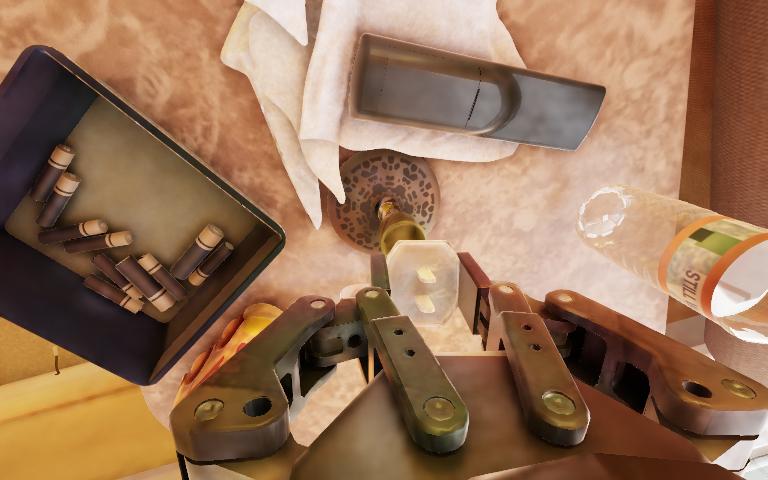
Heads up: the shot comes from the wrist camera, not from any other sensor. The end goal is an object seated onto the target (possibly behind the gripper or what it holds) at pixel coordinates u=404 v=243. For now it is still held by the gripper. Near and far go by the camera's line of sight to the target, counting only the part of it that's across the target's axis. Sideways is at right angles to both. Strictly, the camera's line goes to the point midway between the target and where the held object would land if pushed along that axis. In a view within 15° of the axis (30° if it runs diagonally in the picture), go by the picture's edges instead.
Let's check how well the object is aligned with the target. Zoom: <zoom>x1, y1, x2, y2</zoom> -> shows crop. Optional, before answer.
<zoom>310, 160, 530, 380</zoom>
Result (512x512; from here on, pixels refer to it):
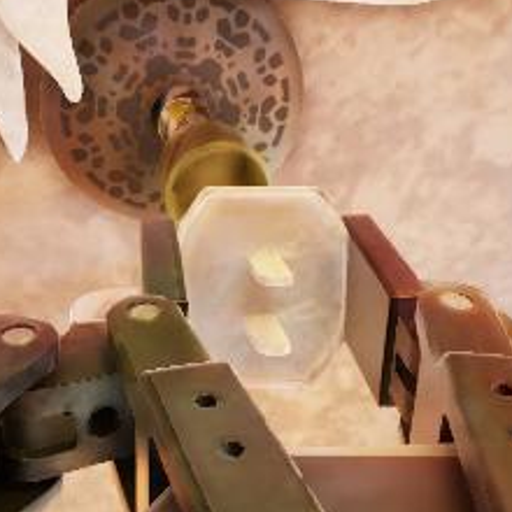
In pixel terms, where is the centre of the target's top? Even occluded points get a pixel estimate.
(220, 194)
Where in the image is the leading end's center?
(258, 285)
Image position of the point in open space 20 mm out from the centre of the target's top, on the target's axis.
(235, 226)
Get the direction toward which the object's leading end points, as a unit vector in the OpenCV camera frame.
[-0.07, -0.17, 0.98]
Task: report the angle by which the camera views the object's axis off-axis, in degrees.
19°
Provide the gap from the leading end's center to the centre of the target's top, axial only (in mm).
59.7 mm
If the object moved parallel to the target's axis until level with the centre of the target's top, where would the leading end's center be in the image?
(204, 175)
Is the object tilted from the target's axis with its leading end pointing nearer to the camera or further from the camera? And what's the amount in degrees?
Further, 13°
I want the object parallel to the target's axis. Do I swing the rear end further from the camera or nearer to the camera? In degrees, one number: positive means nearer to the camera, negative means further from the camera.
-13
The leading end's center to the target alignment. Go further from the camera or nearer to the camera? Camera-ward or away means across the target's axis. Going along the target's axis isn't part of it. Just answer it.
Further
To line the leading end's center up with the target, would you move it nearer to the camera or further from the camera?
Further
